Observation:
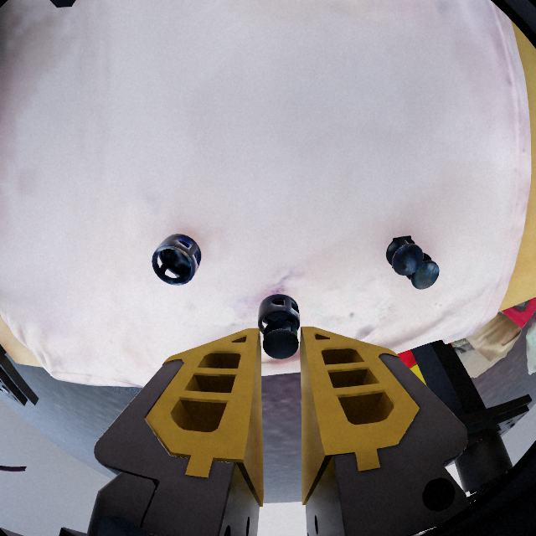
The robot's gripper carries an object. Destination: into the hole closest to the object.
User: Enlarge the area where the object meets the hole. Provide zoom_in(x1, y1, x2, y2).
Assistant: zoom_in(230, 270, 330, 370)
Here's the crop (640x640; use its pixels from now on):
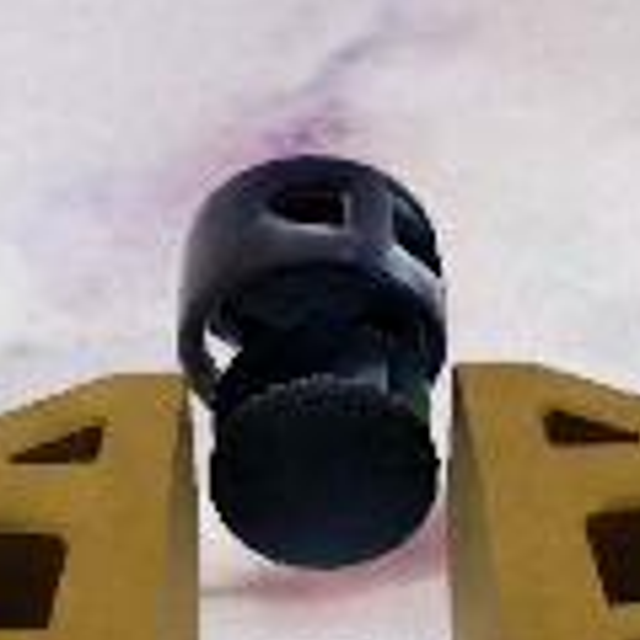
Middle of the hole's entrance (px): [312, 358]
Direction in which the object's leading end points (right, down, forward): [0.02, -0.34, 0.94]
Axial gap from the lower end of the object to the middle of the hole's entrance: 1.9 mm
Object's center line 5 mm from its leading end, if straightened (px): [322, 471]
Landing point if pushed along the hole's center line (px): [320, 389]
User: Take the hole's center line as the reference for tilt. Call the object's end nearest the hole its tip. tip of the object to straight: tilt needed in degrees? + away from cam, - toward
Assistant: -11°
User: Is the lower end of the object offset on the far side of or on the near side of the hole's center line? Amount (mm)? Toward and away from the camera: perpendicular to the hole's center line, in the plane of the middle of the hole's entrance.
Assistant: Far side, 2.6 mm
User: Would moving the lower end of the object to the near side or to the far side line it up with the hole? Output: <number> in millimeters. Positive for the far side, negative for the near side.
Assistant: -2.6
